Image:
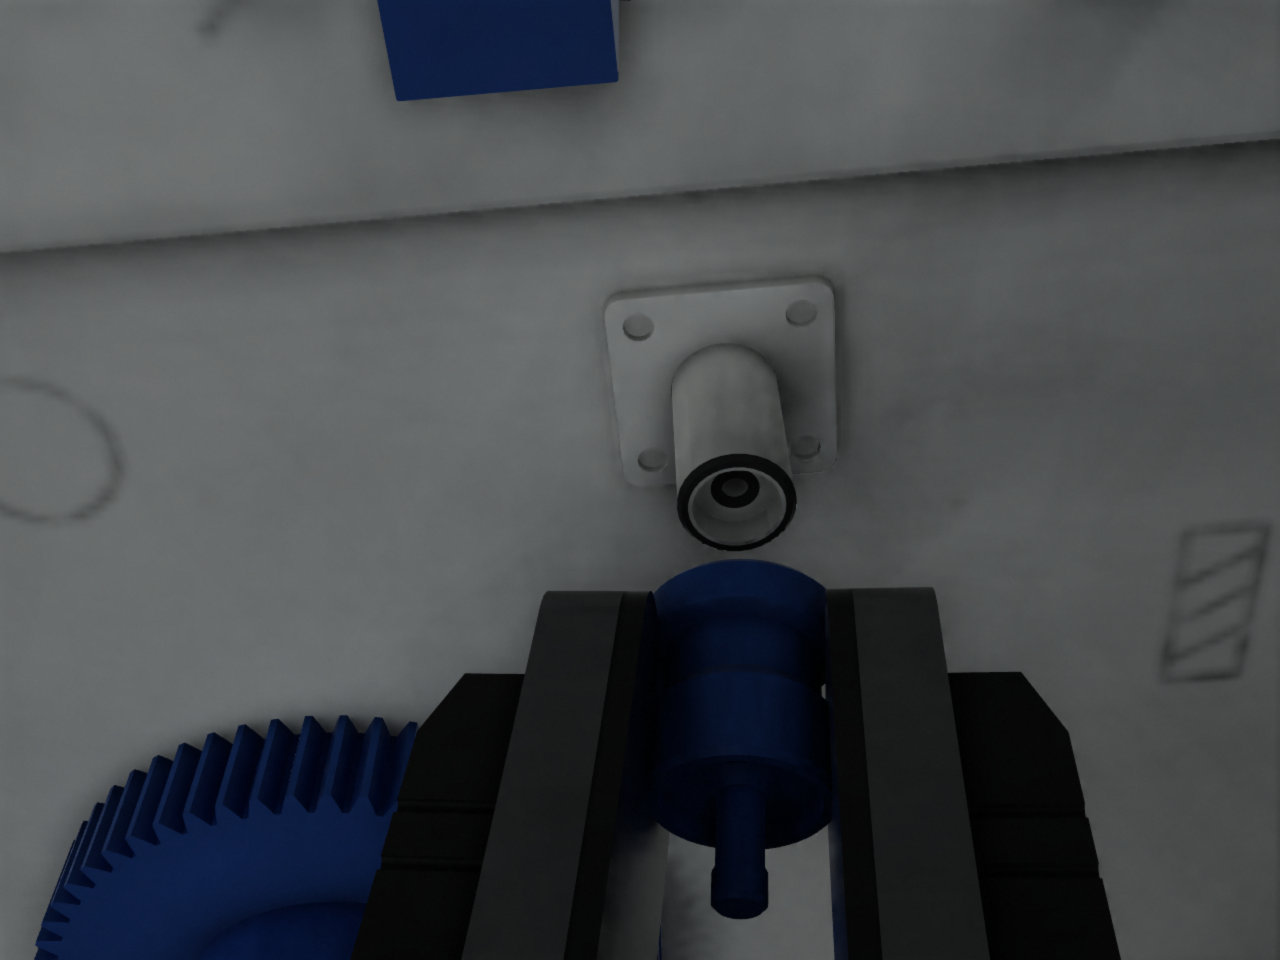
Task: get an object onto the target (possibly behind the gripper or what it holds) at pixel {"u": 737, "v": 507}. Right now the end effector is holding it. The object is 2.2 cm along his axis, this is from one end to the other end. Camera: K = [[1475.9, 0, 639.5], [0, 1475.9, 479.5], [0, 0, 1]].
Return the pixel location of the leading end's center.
(742, 617)
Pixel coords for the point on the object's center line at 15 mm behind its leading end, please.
(740, 809)
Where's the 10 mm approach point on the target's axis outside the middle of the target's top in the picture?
(747, 600)
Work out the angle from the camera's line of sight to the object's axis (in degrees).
53
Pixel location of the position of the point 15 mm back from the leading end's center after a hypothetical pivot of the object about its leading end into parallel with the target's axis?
(759, 779)
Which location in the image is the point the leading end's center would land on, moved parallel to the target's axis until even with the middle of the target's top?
(738, 570)
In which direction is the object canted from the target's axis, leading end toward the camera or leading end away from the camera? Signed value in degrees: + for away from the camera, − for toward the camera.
-12
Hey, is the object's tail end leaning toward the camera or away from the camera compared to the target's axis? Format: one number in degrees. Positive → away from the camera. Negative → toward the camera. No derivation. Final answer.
12
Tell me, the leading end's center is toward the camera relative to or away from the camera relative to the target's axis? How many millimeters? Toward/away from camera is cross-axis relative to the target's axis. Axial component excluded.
5.7 mm away
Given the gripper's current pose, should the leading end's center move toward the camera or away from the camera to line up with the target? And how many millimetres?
5.7 mm toward
